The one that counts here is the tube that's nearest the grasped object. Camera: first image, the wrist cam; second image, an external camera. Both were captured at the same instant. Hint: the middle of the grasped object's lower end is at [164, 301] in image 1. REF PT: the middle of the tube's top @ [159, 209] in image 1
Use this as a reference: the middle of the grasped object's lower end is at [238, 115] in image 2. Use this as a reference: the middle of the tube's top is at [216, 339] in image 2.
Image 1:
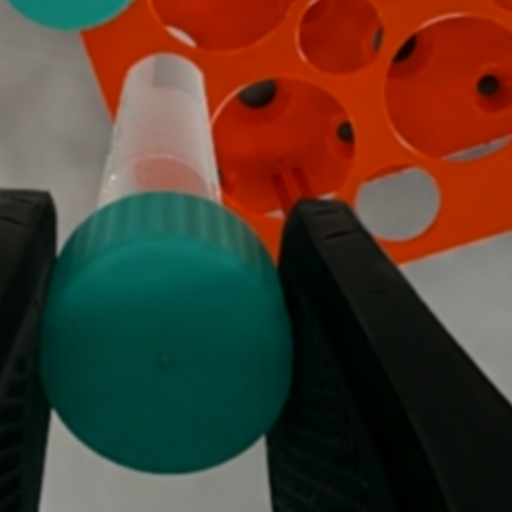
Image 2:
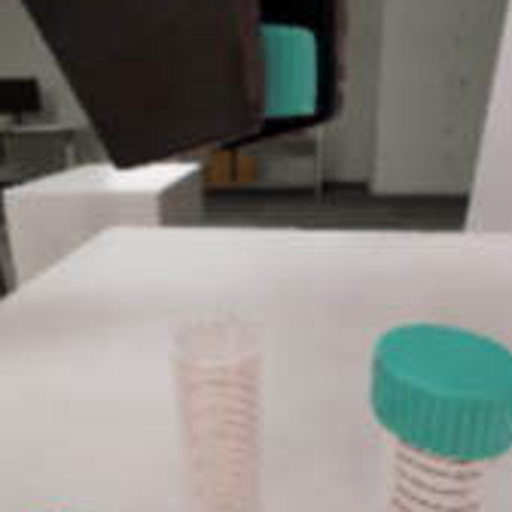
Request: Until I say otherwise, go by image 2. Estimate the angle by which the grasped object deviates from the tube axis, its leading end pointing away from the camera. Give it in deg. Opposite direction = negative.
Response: 0
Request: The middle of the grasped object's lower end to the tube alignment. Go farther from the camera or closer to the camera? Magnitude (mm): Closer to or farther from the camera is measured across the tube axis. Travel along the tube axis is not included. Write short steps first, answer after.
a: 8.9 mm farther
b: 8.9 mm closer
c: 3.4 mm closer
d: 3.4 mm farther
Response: Image 2: leading end at [238, 115], tube at [216, 339]
Image 1: leading end at [164, 301], tube at [159, 209]
Let g be the gap along the axis, d the offset away from image 2's camera, and s the offset to the right in image 2
s ≈ 4.4 mm
In image 2 it looks 31.5 mm out along the axis: 0.87 g + 0.49 d - 0.02 s = 31.5
In image 1 it looks 0.6 mm across the axis (right is positive): -0.85 d - 0.53 s = 0.6
Solving: g = 38.3 mm, d = -3.4 mm
Answer: d
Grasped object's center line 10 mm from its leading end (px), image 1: [164, 358]
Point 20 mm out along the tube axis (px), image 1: [158, 273]
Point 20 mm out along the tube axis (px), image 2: [212, 229]
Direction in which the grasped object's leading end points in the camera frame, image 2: [0.03, 0.96, 0.27]
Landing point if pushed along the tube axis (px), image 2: [243, 349]
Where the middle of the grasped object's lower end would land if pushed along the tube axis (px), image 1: [165, 168]
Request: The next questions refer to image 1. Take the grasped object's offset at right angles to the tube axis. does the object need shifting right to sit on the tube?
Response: no
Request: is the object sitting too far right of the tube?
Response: yes
